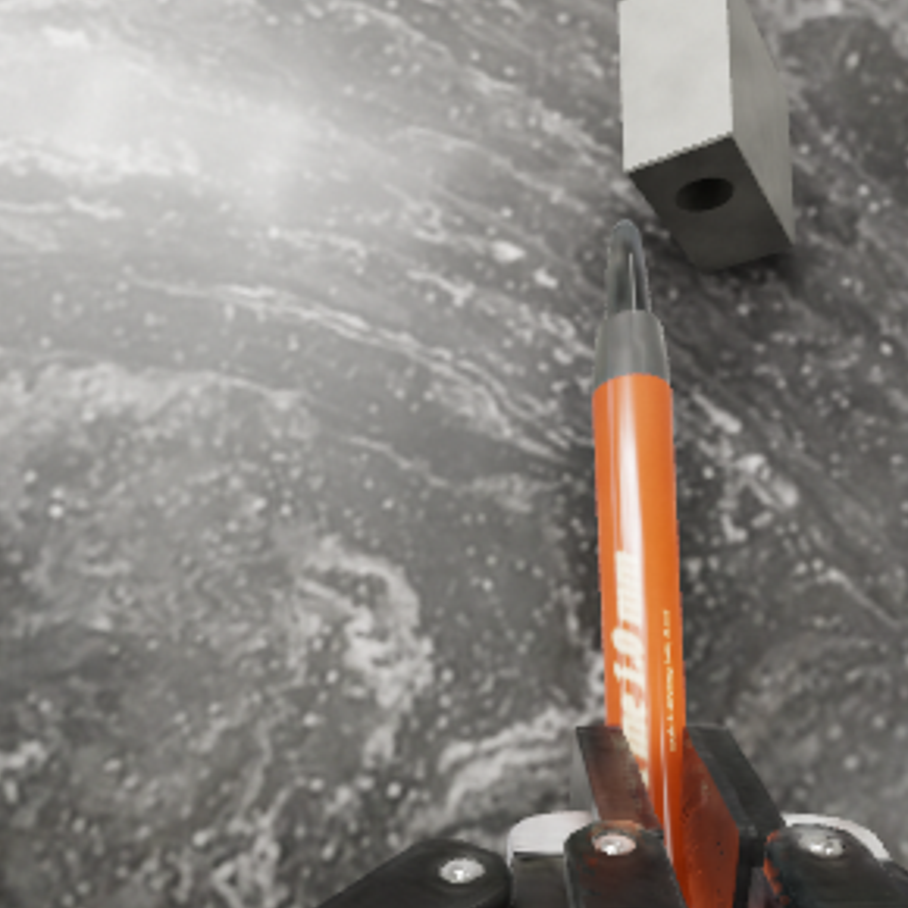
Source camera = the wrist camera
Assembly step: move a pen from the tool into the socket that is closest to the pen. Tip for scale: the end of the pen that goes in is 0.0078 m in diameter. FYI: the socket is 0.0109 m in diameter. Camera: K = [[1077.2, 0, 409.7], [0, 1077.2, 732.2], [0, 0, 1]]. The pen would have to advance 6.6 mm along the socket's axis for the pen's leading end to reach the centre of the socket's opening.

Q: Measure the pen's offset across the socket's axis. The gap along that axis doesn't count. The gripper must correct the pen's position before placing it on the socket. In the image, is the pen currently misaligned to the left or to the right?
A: To the left
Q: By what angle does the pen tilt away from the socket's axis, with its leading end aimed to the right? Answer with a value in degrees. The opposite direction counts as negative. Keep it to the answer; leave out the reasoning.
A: -0.8
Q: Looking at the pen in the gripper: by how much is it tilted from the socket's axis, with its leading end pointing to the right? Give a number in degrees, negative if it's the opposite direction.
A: -0.8
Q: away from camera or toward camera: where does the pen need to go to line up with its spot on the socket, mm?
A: away from camera, 6.2 mm
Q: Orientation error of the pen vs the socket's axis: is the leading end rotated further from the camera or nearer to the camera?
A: Further
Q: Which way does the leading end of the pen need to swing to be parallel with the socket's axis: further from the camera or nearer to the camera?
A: Nearer
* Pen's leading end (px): (624,222)
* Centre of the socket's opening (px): (704,195)
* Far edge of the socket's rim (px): (703,211)
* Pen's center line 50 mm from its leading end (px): (634,465)
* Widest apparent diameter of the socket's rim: 61 px
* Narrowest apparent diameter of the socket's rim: 32 px
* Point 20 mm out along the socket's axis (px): (708,297)
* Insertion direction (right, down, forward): [-0.02, -1.00, 0.09]
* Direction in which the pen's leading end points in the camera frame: [0.02, -0.96, 0.27]
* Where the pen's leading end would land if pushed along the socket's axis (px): (623,188)
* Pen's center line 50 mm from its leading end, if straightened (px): (633,487)
